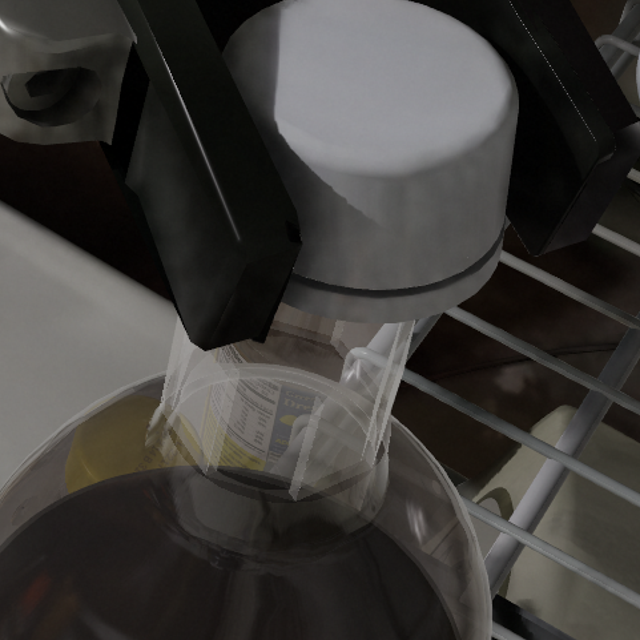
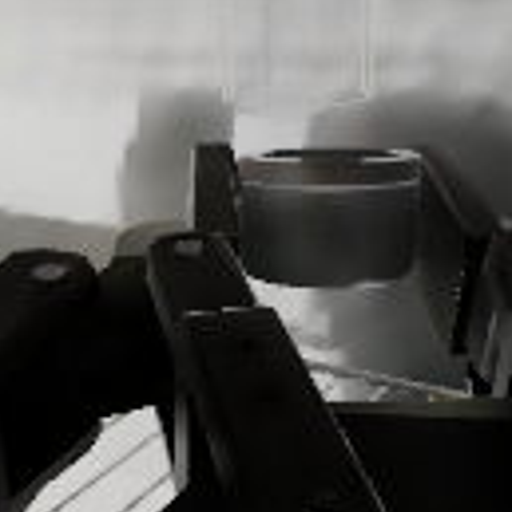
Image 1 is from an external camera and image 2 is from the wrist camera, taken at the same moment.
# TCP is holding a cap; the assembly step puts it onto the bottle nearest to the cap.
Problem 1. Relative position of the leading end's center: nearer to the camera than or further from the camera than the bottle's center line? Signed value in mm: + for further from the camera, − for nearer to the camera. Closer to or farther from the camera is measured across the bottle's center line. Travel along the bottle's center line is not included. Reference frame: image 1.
4

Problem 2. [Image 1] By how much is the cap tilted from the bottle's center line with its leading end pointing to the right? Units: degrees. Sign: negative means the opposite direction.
5

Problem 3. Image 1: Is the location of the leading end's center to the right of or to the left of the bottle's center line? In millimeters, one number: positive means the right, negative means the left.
3

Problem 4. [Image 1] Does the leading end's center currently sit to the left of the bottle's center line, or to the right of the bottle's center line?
right

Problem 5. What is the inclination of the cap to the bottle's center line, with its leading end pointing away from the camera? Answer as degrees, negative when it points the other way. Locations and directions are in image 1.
-5

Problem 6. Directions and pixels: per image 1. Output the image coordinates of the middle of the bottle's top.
(301, 305)

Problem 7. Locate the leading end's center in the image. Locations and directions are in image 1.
(354, 224)

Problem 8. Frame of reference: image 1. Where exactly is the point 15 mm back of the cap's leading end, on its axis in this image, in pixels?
(368, 111)

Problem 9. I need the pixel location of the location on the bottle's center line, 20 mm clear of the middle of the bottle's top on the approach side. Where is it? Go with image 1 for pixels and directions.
(333, 174)

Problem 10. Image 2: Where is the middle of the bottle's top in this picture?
(297, 96)

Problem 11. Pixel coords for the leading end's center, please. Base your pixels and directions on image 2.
(329, 153)

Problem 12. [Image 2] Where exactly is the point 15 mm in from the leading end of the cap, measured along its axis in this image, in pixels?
(329, 240)

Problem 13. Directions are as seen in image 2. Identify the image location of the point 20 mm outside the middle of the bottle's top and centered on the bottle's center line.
(298, 210)

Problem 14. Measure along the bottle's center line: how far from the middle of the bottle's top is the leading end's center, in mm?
10 mm

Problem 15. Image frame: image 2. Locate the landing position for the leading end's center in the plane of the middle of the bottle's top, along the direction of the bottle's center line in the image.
(329, 96)

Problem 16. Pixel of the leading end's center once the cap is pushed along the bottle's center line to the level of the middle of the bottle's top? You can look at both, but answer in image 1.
(338, 286)

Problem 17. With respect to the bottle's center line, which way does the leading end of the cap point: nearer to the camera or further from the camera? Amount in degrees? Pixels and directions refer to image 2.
further, 7°

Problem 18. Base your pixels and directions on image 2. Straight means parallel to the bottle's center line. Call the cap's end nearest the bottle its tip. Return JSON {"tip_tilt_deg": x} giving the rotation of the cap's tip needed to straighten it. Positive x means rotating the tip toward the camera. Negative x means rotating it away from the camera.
{"tip_tilt_deg": 7}
